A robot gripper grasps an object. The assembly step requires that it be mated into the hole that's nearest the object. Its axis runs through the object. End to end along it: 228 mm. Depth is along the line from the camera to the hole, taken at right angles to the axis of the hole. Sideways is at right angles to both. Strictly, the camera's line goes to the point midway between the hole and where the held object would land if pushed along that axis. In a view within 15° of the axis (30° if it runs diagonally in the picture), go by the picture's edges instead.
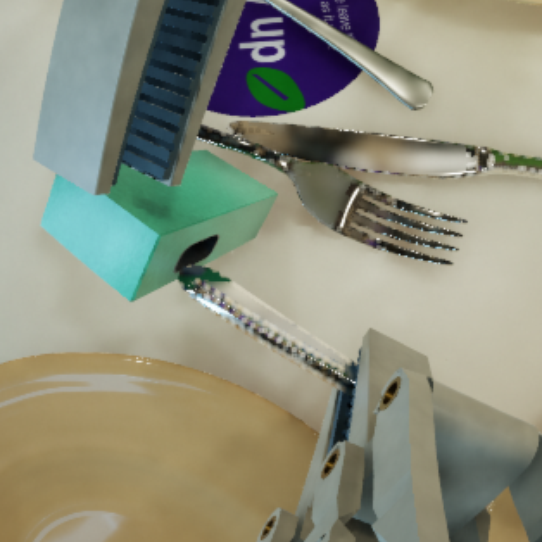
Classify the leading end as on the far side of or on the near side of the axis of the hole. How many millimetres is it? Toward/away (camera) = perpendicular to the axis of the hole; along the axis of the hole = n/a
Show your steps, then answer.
Leading end at (185, 269), hole at (198, 252)
Gap along the axis ≈ 0.9 mm
Pushed straight in, it lands at (183, 267)
Its miss has a component of 3.6 px to the near side
Scale that way ≈ 1.04 px/mm
Offset = 3.6 / 1.04 = 3.5 mm
Answer: 3.5 mm to the near side

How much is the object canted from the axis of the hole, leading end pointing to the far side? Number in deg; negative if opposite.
0

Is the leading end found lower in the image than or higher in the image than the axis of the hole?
Lower
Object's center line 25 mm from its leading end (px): (256, 318)
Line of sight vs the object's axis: 73 degrees
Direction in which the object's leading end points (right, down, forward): [-0.82, -0.49, 0.29]
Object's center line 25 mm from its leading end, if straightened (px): (256, 318)
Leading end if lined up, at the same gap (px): (200, 253)
